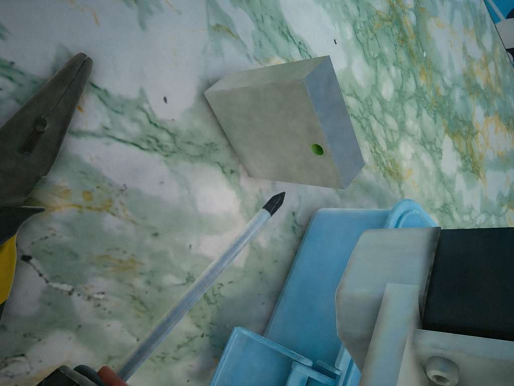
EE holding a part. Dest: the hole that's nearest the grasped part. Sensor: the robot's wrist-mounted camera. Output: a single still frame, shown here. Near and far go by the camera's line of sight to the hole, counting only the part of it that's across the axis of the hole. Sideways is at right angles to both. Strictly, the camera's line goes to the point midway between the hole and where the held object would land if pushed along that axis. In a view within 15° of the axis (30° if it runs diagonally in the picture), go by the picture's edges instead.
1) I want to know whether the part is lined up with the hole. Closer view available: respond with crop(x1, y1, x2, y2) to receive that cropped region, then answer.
crop(230, 130, 350, 250)
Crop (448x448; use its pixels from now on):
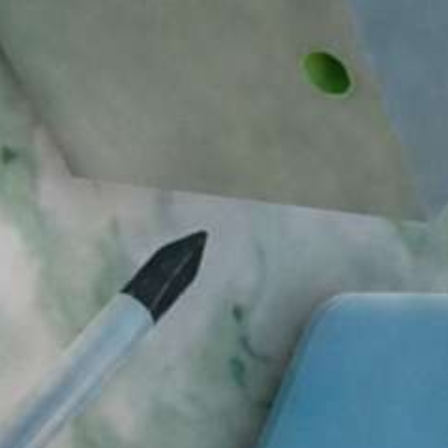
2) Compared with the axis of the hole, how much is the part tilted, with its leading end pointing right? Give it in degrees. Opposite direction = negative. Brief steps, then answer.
Leading end at (204,233)
30 mm back along its center line: (57,397)
If it were straight, that would be at (58,399)
The difference has a component of 2.5 px left
At about 8.61 px/mm, that's 2.5 / 8.61 = 0.3 mm
Its back end leans asin(0.3 / 30) = 1° that way, so its leading end points right
Final answer: 1
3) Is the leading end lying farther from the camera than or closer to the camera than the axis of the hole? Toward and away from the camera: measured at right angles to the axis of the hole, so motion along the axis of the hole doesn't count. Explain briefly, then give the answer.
Leading end at (204,233), hole at (326,73)
Gap along the axis ≈ 23.0 mm
Pushed straight in, it lands at (301,122)
Its miss has a component of 53.9 px farther from the camera
Scale that way ≈ 4.78 px/mm
Offset = 53.9 / 4.78 = 11.3 mm
Final answer: Farther
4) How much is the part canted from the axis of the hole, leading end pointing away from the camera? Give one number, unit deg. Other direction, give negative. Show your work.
Leading end at (204,233)
30 mm back along its center line: (57,397)
If it were straight, that would be at (58,399)
The difference has a component of 1.1 px closer to the camera
At about 3.23 px/mm, that's 1.1 / 3.23 = 0.3 mm
Its back end leans asin(0.3 / 30) = 1° that way, so its leading end points farther from the camera
Final answer: 1
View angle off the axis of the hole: 51°
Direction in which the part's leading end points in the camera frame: [0.61, -0.63, 0.48]
